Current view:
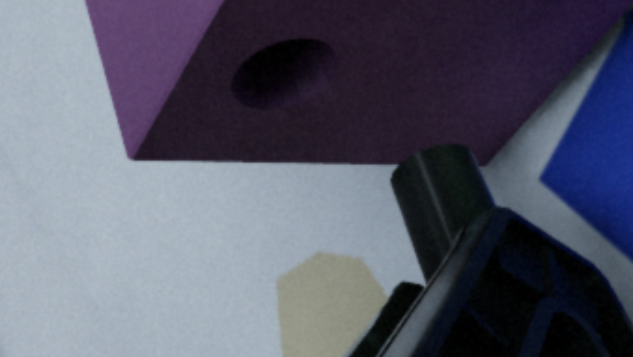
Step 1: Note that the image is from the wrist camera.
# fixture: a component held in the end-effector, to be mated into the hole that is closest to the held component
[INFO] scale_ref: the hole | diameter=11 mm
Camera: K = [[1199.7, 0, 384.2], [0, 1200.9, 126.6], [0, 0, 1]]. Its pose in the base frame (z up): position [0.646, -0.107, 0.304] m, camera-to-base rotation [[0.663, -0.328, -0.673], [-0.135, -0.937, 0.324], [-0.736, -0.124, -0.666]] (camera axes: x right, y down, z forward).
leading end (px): [431, 168]
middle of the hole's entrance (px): [285, 75]
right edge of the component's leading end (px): [472, 153]
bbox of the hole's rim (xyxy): [231, 38, 337, 109]
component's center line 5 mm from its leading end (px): [448, 209]
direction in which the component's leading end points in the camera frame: [-0.31, -0.80, 0.51]
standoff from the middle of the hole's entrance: 10.3 mm
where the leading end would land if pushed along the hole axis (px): [398, 91]
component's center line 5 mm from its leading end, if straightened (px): [449, 209]
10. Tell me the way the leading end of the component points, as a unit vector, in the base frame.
[-0.28, 0.96, -0.01]
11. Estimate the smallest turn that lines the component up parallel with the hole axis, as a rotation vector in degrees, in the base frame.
[1, 0, 1]
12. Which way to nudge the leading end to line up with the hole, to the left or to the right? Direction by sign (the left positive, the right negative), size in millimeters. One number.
10.2
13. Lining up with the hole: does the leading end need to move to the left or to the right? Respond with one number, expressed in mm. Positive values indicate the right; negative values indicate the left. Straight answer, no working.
-10.2
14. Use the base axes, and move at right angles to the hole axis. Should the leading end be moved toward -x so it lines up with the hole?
yes
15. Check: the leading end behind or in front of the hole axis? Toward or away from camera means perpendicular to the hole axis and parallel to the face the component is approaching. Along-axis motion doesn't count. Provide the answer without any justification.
behind
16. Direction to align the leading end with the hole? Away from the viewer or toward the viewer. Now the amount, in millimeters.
toward, 10.6 mm
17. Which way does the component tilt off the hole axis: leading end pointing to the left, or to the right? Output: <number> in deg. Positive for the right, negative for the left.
1
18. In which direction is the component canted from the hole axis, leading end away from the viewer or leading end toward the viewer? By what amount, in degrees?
0°
